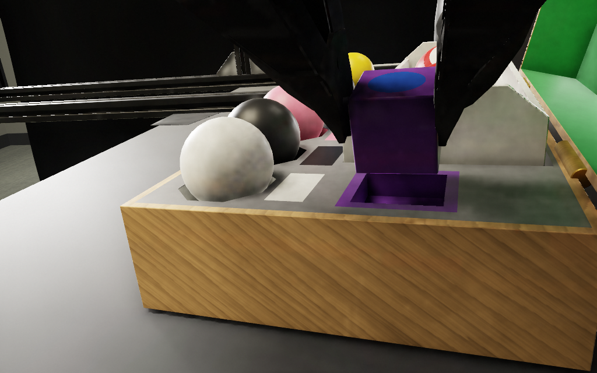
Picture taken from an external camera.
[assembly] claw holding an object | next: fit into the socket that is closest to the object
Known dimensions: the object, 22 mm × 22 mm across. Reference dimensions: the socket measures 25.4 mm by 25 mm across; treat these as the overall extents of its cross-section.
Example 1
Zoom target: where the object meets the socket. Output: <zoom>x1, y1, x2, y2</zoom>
<zoom>310, 70, 500, 260</zoom>
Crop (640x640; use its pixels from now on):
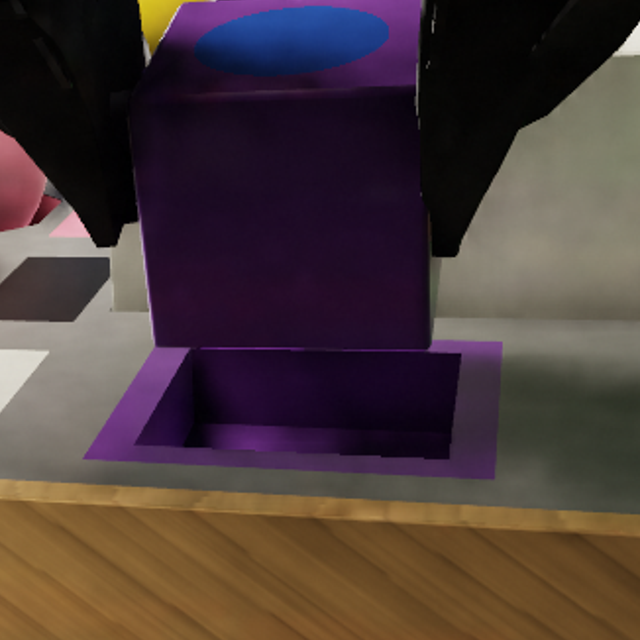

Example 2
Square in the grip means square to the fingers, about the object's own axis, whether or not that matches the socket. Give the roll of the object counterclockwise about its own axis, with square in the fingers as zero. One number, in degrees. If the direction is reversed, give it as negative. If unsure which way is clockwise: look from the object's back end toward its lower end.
1.2

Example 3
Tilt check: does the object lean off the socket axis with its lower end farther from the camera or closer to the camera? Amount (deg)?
Farther, 11.3°

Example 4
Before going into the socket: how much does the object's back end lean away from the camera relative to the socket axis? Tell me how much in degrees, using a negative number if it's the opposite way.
-11.3

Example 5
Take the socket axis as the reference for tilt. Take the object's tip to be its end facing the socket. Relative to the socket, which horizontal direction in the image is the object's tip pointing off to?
Right

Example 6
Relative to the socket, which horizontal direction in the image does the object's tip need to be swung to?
Left

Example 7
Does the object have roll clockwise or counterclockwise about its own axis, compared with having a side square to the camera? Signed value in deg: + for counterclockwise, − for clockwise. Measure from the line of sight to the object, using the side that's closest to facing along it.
-8.6

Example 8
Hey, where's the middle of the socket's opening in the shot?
[304, 396]

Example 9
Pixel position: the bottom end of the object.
[304, 287]

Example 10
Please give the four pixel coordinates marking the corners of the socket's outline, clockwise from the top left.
[191, 345], [465, 354], [446, 460], [128, 443]

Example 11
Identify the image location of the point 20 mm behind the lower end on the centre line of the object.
[291, 63]

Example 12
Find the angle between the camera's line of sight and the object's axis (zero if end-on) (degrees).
61.6°

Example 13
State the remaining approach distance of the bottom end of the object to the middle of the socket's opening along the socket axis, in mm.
9.9 mm

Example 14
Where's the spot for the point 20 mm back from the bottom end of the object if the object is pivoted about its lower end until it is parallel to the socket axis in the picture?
[302, 50]

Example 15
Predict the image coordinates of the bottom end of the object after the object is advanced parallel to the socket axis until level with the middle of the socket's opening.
[305, 396]
